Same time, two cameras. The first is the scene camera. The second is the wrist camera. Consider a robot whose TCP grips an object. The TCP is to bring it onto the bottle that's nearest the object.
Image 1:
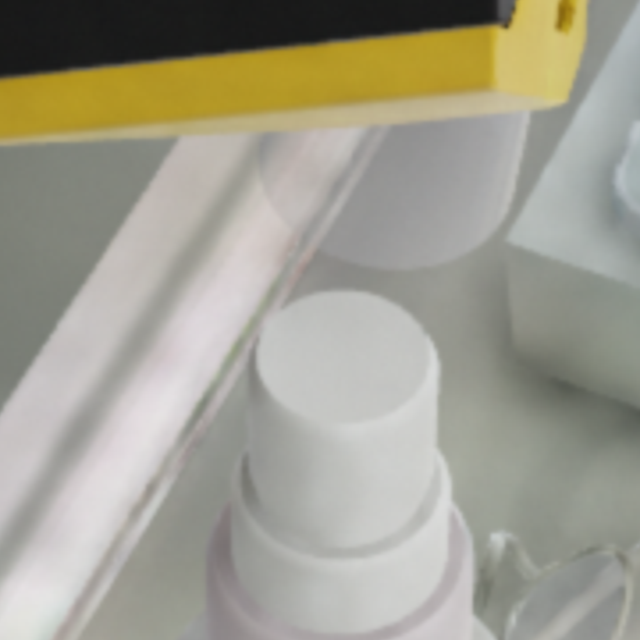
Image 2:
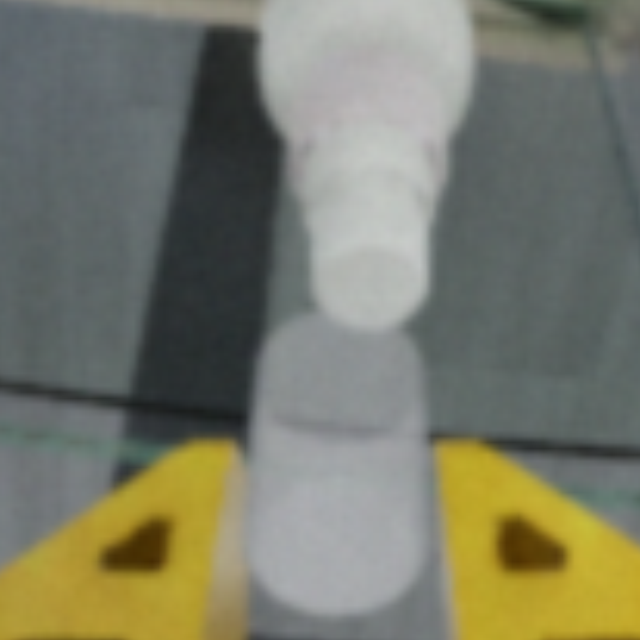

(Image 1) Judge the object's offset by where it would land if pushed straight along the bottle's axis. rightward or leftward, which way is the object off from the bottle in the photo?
rightward
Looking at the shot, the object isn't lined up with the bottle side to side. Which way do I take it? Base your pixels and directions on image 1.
Left
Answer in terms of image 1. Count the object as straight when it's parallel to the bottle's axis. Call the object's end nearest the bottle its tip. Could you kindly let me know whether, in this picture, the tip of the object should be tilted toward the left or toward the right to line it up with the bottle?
The tip should be tilted toward the right.
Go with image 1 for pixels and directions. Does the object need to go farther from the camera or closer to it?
Closer to the camera, by 2.2 mm.
